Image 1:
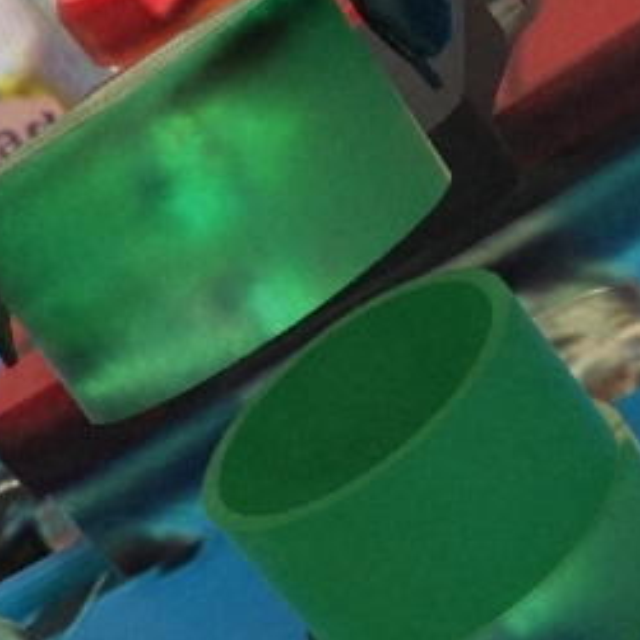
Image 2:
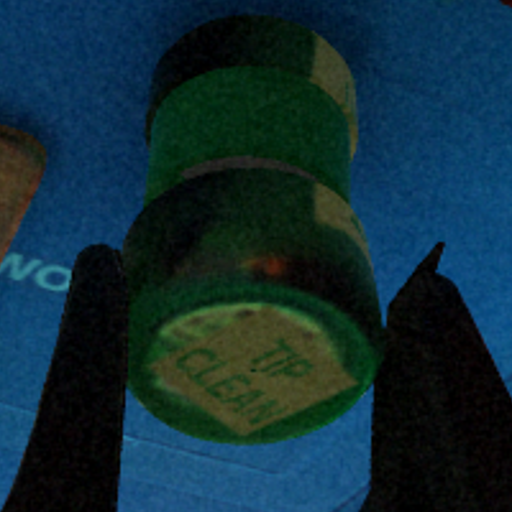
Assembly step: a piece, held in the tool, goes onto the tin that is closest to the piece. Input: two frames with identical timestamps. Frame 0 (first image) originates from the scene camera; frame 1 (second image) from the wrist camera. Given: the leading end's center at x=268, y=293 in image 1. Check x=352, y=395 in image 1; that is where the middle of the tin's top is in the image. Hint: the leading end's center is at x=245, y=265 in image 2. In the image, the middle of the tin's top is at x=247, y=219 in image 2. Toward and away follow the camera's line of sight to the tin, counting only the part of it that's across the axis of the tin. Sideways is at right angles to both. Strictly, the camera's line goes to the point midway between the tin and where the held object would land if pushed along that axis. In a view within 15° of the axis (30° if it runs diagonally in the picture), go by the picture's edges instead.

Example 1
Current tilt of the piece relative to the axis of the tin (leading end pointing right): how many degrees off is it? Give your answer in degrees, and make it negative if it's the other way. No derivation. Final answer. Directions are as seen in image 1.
-4
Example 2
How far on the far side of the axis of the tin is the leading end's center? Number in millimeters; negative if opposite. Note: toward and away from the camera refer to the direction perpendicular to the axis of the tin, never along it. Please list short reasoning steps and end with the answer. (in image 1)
Image 1: leading end at x=268, y=293, tin at x=352, y=395
Image 2: leading end at x=245, y=265, tin at x=247, y=219
Let g be the gap along the axis, d the offset away from image 1's camera, and s the offset to the right in image 1
s ≈ -0.1 mm
In image 1 it looks 9.0 mm out along the axis: 0.92 g + 0.39 d = 9.0
In image 2 it looks 5.5 mm out along the axis: 0.77 g - 0.63 d + 0.03 s = 5.5
Solving: g = 8.9 mm, d = 2.1 mm
Final answer: 2.1
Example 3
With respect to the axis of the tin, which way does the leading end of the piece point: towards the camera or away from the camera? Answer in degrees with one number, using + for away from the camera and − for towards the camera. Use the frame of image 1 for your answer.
-10
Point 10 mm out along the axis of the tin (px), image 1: x=265, y=288
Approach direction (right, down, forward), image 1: [0.55, 0.68, 0.48]
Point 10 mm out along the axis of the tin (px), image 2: x=244, y=283
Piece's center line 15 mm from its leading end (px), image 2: x=252, y=356
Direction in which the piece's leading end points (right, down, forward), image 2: [-0.05, -0.70, 0.71]
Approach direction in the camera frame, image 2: [0.04, -0.82, 0.58]
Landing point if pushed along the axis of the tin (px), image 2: x=247, y=208
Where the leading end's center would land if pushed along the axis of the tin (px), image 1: x=344, y=386
